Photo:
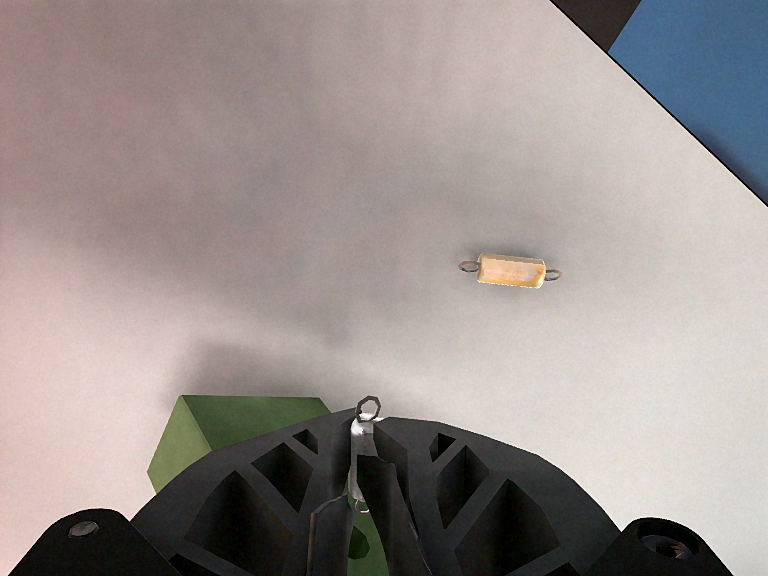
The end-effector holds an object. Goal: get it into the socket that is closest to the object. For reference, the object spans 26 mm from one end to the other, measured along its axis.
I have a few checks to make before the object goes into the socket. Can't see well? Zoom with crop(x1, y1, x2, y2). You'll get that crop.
crop(250, 296, 530, 576)
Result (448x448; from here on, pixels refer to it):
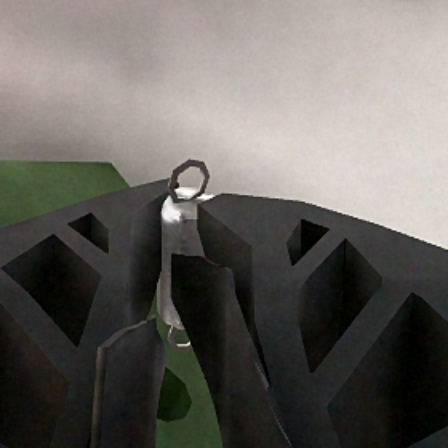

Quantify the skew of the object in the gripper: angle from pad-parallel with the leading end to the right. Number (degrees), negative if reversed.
1

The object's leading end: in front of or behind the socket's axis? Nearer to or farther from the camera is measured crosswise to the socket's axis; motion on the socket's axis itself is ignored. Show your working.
Leading end at (187, 351), socket at (156, 389)
Gap along the axis ≈ 4.0 mm
Pushed straight in, it lands at (174, 375)
Its miss has a component of 21.8 px away from the viewer
Scale that way ≈ 5.09 px/mm
Offset = 21.8 / 5.09 = 4.3 mm
=> behind

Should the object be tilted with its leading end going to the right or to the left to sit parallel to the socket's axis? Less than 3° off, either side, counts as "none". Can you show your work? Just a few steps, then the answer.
Leading end at (187, 351)
20 mm back along its center line: (188, 207)
If it were straight, that would be at (259, 224)
The difference has a component of 69.4 px to the left
At about 8.44 px/mm, that's 69.4 / 8.44 = 8.2 mm
Its tail end leans asin(8.2 / 20) = 24° that way, so its leading end points to the right
=> left

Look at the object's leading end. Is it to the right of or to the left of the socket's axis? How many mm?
right, 1.1 mm

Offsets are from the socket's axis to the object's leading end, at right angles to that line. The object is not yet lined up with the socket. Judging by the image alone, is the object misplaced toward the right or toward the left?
Toward the right

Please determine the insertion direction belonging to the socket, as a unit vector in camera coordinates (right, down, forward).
[-0.43, 0.86, 0.27]

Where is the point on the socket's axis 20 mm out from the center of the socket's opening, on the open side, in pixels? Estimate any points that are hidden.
(227, 261)

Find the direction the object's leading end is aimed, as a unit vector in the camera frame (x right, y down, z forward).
[-0.01, 0.96, 0.28]

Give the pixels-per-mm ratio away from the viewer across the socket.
5.3
